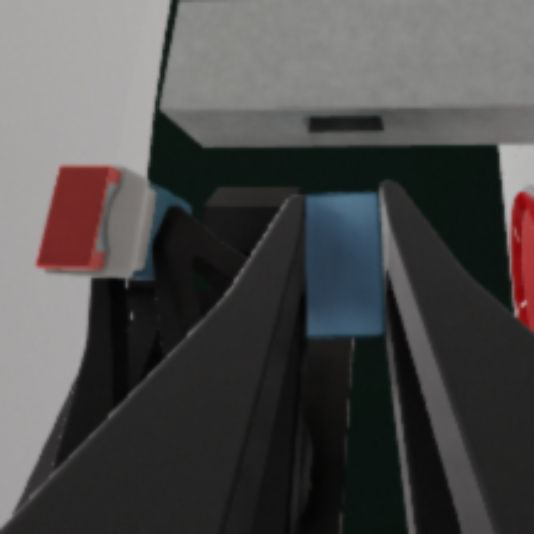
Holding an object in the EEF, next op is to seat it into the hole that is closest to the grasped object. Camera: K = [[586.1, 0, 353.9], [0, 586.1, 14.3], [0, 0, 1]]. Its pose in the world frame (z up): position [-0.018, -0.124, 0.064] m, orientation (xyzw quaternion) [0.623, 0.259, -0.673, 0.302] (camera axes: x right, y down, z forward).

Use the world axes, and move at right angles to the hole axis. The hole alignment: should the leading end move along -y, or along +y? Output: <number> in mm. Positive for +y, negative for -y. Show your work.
Move right ≈ -0.1 mm, along [-0.03, -0.11, -0.99]
Move to the far side ≈ 0.3 mm, along [-0.25, -0.96, 0.12]
y: -0.1 × -0.11 + 0.3 × -0.96 = -0.3 mm
Answer: -0.3

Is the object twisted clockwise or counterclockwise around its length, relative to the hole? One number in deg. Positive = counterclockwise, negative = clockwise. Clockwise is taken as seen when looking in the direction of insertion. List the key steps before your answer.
Across its leading end, its midline runs from (304,193) to (380,190)
Matched to the hole, that would run from (304,193) to (380,190)
So it's rolled about 0°
Answer: 0

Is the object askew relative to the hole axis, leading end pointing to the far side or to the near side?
near side

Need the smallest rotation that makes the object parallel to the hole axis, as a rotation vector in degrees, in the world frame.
[-1, -2, 7]

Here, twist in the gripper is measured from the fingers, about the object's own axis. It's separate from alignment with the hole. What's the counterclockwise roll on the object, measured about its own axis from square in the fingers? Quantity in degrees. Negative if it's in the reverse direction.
6

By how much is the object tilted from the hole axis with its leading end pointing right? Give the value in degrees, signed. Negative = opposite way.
-3

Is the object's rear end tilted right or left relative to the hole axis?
right

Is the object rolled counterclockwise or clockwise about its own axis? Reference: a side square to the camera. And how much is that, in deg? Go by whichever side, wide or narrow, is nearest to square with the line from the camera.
counterclockwise, 6 degrees

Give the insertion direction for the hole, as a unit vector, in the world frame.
[-0.97, 0.26, 0.00]

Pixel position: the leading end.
(342,192)

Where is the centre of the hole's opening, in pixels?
(343,124)

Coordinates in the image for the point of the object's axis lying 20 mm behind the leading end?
(345,311)

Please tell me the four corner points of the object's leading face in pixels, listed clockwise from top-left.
(300,191), (379,188), (381,192), (307,195)

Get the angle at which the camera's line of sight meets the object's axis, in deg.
85 degrees

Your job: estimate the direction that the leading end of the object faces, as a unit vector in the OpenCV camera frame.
[-0.03, -0.93, 0.37]

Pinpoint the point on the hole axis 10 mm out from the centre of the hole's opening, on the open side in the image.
(342,175)

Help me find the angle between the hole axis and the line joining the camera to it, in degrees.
72 degrees

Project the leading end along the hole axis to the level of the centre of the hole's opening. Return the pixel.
(344,123)

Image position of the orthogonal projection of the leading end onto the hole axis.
(341,192)
